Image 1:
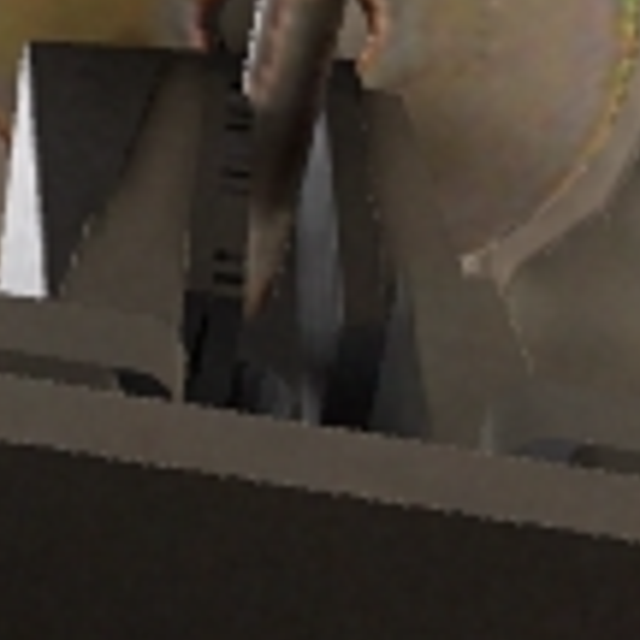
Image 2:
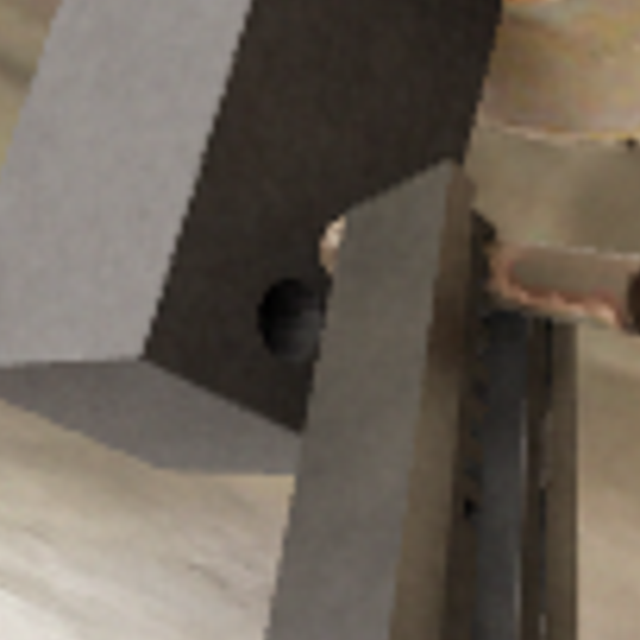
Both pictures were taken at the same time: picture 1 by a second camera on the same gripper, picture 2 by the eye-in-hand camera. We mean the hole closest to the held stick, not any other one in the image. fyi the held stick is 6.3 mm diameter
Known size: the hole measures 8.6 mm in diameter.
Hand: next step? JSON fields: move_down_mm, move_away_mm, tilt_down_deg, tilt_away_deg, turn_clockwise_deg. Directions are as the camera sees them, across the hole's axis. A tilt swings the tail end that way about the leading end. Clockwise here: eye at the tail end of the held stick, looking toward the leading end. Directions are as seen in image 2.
{"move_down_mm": 6.7, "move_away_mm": -3.0, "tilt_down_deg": -9, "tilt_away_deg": 7, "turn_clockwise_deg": 0}
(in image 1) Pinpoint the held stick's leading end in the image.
(239, 289)
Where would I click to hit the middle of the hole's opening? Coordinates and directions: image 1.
(243, 396)
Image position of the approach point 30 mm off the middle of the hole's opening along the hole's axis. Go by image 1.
(301, 123)
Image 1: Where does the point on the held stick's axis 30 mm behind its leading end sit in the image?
(291, 58)
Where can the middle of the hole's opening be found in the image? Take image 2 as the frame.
(291, 320)
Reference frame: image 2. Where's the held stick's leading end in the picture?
(344, 248)
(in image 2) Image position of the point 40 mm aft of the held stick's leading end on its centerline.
(625, 293)
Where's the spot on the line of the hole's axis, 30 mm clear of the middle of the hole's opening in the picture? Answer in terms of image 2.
(507, 304)
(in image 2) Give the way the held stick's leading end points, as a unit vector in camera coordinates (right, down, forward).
[-0.58, -0.08, 0.81]
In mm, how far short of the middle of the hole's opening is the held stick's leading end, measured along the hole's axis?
5.8 mm
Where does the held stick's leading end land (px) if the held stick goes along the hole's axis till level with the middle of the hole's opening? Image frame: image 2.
(307, 253)
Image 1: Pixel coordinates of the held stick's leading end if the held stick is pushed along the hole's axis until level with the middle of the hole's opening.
(229, 337)
